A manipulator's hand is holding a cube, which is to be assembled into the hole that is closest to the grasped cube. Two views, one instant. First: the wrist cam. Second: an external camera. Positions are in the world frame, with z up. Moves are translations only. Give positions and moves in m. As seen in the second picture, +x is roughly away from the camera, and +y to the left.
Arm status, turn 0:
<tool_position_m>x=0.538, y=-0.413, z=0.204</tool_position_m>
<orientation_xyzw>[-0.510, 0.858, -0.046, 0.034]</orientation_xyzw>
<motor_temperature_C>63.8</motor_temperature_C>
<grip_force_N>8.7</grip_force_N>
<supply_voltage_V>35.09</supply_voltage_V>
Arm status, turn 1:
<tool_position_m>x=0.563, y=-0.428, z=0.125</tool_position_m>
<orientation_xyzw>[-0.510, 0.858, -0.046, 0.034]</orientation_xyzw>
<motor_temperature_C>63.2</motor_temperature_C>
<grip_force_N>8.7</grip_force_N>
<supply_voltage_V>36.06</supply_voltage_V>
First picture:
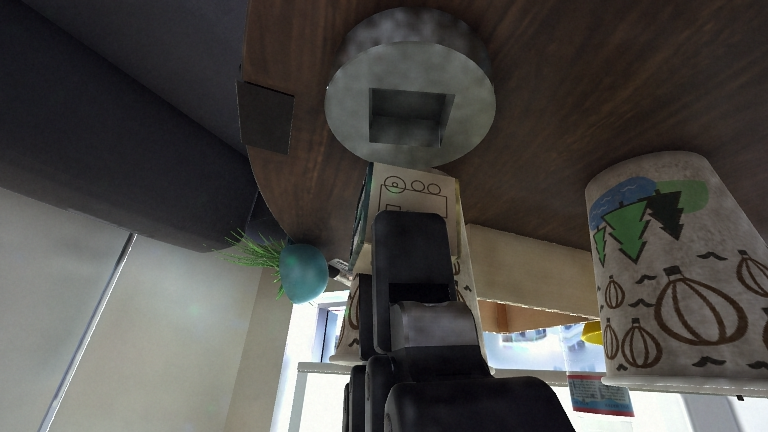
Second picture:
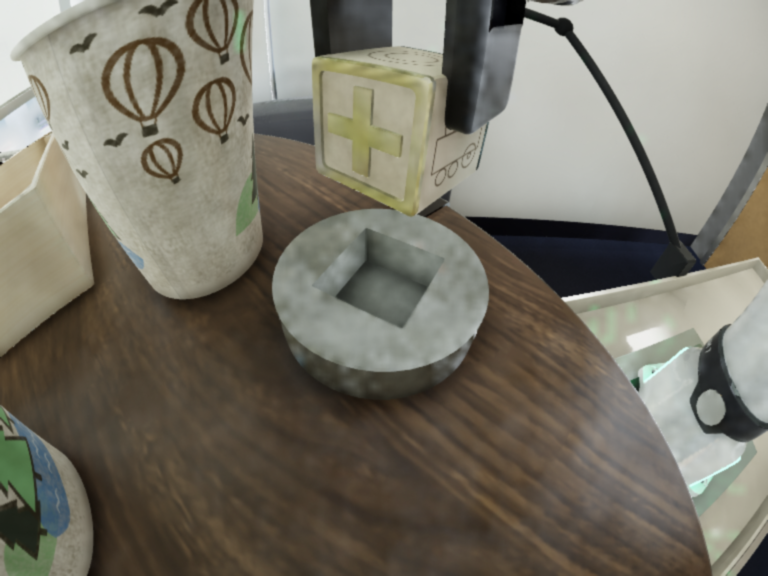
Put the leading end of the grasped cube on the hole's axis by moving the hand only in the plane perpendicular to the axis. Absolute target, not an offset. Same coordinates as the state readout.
x=0.564, y=-0.425, z=0.125

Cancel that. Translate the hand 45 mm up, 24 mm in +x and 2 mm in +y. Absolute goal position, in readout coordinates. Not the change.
x=0.587, y=-0.426, z=0.170

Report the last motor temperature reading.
63.2 C

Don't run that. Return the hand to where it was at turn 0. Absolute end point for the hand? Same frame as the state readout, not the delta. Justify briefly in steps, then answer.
Now at x=0.563, y=-0.428, z=0.125
Move by x=-0.025, y=0.015, z=0.079
x: 0.563 - 0.025 = 0.538
y: -0.428 + 0.015 = -0.413
z: 0.125 + 0.079 = 0.204
Answer: x=0.538, y=-0.413, z=0.204
